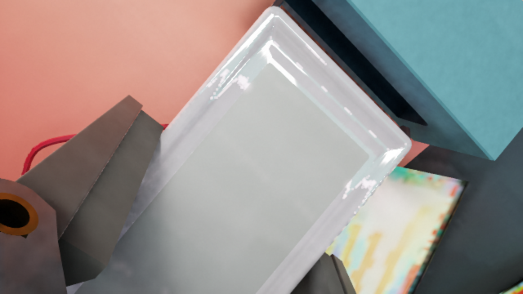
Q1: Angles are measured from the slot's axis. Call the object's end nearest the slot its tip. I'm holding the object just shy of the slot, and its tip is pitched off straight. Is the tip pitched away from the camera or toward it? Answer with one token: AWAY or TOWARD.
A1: TOWARD
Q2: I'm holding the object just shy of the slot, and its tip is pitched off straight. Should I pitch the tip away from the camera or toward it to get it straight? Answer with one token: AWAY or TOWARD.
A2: AWAY
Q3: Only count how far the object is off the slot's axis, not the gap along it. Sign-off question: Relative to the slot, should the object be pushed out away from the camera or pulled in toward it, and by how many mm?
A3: Out away from the camera, 4.5 mm
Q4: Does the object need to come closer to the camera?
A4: No.
